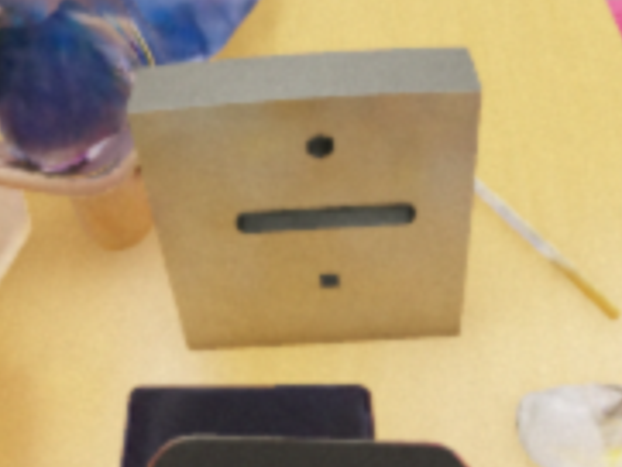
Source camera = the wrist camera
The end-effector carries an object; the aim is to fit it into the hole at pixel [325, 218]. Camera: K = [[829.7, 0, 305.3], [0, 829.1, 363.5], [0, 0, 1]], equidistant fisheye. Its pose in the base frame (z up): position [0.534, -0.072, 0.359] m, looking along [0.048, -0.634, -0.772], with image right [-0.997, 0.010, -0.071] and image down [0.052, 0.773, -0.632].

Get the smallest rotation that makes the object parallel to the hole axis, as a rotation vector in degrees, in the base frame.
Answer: [0, 0, -1]
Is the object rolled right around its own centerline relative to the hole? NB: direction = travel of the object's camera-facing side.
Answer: Yes
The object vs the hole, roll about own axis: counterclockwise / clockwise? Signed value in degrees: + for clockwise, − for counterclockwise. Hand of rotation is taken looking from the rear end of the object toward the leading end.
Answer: +5
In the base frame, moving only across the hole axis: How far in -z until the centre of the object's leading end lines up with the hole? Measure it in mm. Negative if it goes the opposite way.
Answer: +31.5
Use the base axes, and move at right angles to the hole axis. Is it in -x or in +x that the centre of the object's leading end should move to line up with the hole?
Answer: -x
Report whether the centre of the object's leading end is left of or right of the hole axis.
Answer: Left
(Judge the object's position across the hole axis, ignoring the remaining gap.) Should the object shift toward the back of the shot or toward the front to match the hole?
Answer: Toward the back
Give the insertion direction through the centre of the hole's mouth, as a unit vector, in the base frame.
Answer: [0.00, -1.00, 0.00]
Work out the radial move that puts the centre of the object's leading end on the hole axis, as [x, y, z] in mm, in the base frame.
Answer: [-24.9, 0.0, -31.5]
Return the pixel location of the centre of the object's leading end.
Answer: (249, 389)
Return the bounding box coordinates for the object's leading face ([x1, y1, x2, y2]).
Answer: [131, 380, 368, 398]
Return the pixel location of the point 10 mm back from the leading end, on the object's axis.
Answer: (249, 415)
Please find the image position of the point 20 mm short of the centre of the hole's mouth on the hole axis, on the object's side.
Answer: (326, 249)
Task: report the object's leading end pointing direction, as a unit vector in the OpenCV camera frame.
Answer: [-0.03, -0.77, 0.63]
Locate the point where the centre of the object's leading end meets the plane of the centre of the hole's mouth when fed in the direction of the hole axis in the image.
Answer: (260, 164)
